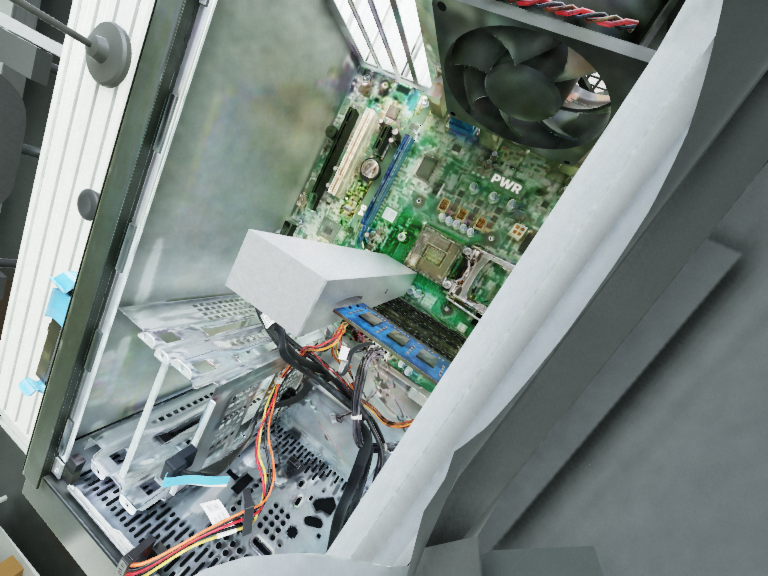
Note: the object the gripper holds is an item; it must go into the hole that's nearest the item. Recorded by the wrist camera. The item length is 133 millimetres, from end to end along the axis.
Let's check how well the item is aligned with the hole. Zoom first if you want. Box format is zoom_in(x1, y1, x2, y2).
zoom_in(270, 230, 440, 400)
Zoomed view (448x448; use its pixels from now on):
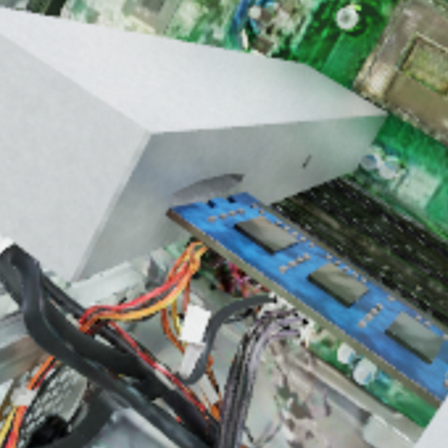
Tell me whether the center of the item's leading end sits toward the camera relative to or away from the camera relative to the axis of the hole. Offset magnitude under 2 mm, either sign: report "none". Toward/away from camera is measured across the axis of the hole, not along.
none
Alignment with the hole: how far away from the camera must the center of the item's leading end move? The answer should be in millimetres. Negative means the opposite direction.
+0.1
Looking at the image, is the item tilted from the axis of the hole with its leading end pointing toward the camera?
No
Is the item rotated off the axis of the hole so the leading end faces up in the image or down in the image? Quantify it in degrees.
Up, 1.0°
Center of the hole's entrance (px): (209, 188)
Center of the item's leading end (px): (209, 202)
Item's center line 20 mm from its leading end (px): (301, 265)
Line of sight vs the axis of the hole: 73.0°
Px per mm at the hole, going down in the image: 5.6
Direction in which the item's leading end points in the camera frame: [-0.81, -0.52, 0.27]
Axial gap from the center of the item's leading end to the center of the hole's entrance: 1.5 mm
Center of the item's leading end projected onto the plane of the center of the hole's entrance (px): (203, 197)
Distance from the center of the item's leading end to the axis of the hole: 2.1 mm
